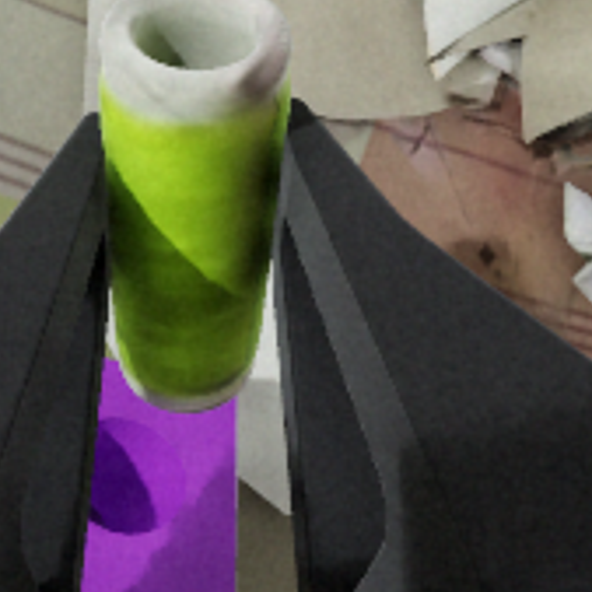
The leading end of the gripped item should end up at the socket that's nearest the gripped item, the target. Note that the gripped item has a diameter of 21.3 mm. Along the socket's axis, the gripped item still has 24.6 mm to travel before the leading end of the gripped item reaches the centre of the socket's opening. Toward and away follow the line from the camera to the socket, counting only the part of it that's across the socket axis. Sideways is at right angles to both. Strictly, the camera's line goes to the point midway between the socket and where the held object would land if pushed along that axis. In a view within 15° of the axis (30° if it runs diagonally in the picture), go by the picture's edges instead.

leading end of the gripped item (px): (186, 360)
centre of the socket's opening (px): (124, 475)
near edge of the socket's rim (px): (82, 515)
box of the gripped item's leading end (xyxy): [120, 308, 253, 416]
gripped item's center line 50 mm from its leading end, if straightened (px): (354, 161)
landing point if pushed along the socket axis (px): (130, 421)
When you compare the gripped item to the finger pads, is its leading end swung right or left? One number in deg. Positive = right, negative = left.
0
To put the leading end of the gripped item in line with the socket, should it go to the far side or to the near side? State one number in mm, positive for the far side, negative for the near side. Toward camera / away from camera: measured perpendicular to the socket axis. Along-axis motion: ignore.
-9
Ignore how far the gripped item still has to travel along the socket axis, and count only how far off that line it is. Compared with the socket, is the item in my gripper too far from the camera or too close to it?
It's too far from the camera.
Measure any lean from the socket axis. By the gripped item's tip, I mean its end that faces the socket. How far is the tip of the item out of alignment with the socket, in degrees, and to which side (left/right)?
19 degrees, right
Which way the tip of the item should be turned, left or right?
It should be turned to the left.
